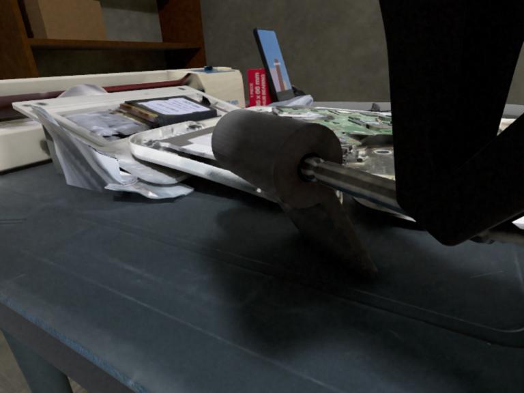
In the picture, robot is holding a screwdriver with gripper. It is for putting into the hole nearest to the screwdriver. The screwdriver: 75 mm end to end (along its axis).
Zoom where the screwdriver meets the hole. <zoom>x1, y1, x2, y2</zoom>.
<zoom>260, 120, 380, 240</zoom>
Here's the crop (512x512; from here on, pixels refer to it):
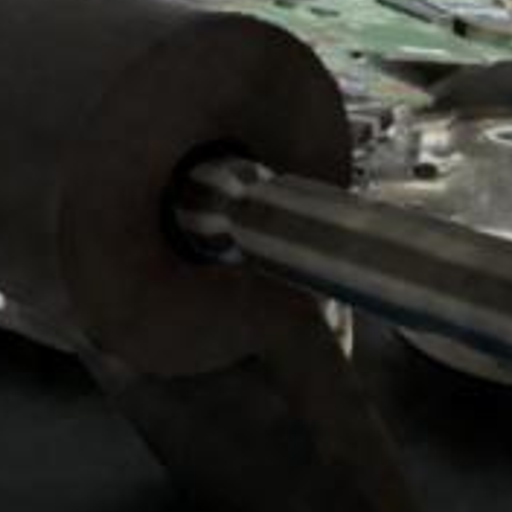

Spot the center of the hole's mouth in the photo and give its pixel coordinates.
x=213, y=202

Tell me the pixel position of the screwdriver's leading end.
x=210, y=202

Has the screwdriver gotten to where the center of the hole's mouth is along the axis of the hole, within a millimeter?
yes

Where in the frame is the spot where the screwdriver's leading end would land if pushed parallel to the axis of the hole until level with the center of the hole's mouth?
x=206, y=201

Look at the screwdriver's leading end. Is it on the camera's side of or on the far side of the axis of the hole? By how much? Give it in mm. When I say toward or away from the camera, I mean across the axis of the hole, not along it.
camera's side, 1 mm

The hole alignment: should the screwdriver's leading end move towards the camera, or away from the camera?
away

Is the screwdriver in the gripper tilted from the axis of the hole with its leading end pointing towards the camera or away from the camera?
away

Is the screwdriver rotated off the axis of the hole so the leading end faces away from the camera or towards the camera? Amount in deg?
away, 5 degrees

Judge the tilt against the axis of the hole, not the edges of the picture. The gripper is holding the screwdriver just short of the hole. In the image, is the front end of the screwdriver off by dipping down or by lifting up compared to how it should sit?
down
